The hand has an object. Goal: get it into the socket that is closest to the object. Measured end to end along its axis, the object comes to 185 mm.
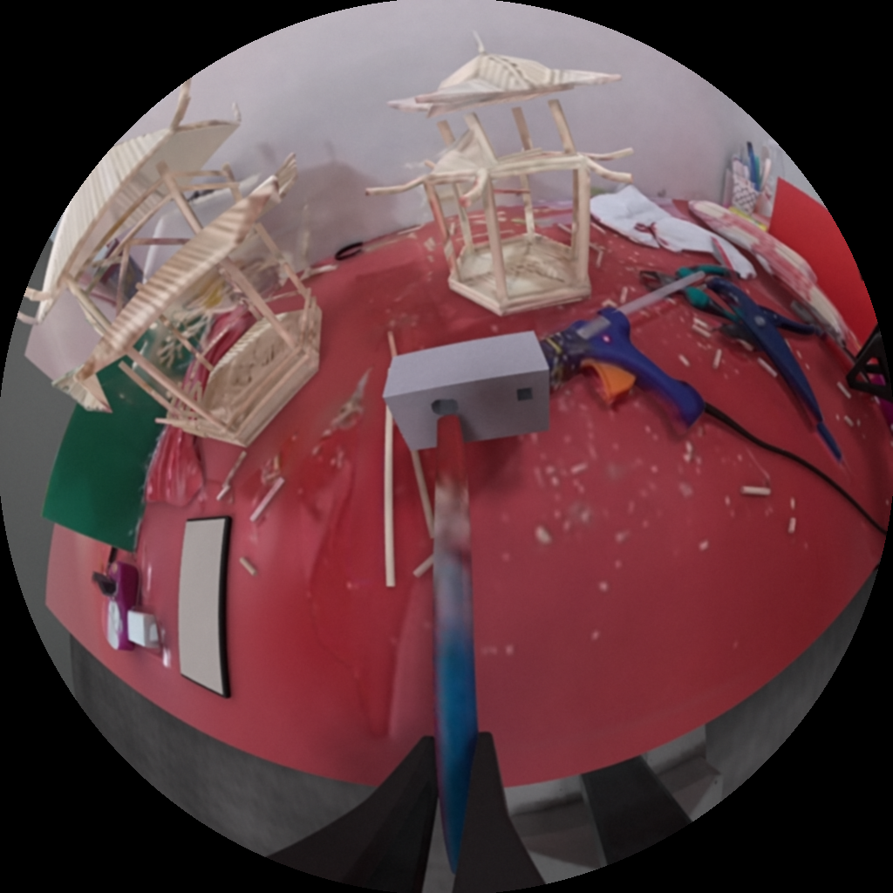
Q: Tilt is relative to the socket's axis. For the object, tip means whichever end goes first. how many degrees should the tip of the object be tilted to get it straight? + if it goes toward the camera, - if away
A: -5°
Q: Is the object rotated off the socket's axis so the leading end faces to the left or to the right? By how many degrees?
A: 3° left
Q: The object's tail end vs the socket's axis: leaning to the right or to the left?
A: Right
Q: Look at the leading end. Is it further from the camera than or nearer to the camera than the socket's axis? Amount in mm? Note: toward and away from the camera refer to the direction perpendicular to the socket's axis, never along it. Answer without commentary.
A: 4.5 mm further
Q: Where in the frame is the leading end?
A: (448, 421)
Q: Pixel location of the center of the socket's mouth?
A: (444, 406)
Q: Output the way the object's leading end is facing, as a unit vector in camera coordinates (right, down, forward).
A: [-0.03, -0.82, 0.57]
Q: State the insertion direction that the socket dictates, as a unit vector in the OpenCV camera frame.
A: [0.02, -0.77, 0.64]
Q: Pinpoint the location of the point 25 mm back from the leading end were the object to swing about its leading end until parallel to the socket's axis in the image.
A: (447, 468)
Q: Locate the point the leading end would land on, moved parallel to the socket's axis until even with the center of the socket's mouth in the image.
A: (448, 414)
